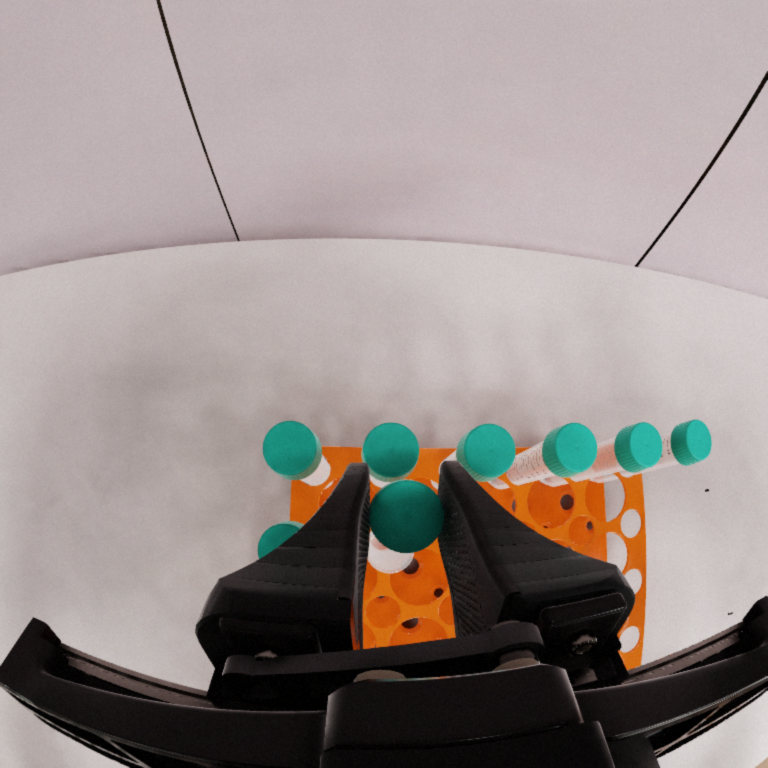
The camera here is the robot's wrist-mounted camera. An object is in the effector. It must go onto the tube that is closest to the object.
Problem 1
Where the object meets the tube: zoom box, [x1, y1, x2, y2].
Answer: [340, 420, 520, 600]
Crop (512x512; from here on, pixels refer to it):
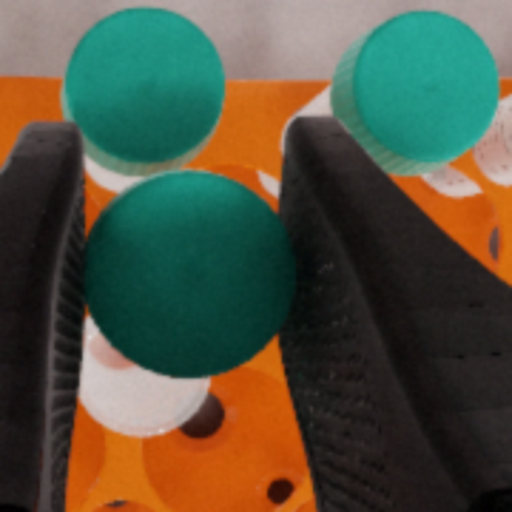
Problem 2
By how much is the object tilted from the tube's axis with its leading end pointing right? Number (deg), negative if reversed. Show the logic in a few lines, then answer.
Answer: Leading end at (185, 271)
10 mm back along its center line: (190, 275)
If it were straight, that would be at (194, 271)
The difference has a component of 3.8 px left
At about 10.65 px/mm, that's 3.8 / 10.65 = 0.4 mm
Its rear end leans asin(0.4 / 10) = 2° that way, so its leading end points right
Final answer: 2
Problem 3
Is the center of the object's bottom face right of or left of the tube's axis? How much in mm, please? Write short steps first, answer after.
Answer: Leading end at (185, 271), tube at (142, 370)
Gap along the axis ≈ 20.2 mm
Pushed straight on, it lands at (170, 273)
Its miss has a component of 28.3 px right
Scale that way ≈ 8.35 px/mm
Offset = 28.3 / 8.35 = 3.4 mm
Final answer: 3.4 mm right
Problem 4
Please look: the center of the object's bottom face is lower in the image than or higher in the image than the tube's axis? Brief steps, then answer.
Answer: Leading end at (185, 271), tube at (142, 370)
Gap along the axis ≈ 20.2 mm
Pushed straight on, it lands at (170, 273)
Its miss has a component of 96.7 px up in the image
Scale that way ≈ 8.16 px/mm
Offset = 96.7 / 8.16 = 11.9 mm
Final answer: Higher
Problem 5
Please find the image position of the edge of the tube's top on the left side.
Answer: (72, 369)
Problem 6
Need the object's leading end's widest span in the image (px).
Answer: 208
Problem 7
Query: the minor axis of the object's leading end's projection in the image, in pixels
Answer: 202
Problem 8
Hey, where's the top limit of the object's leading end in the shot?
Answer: (184, 169)
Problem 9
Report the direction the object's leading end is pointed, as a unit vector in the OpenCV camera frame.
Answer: [0.00, 0.30, 0.95]
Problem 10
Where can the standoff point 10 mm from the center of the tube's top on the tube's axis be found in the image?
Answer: (147, 377)
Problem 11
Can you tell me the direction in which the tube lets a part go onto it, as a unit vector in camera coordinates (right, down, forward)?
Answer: [-0.03, 0.34, 0.94]
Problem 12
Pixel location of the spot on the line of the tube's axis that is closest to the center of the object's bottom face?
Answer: (152, 385)
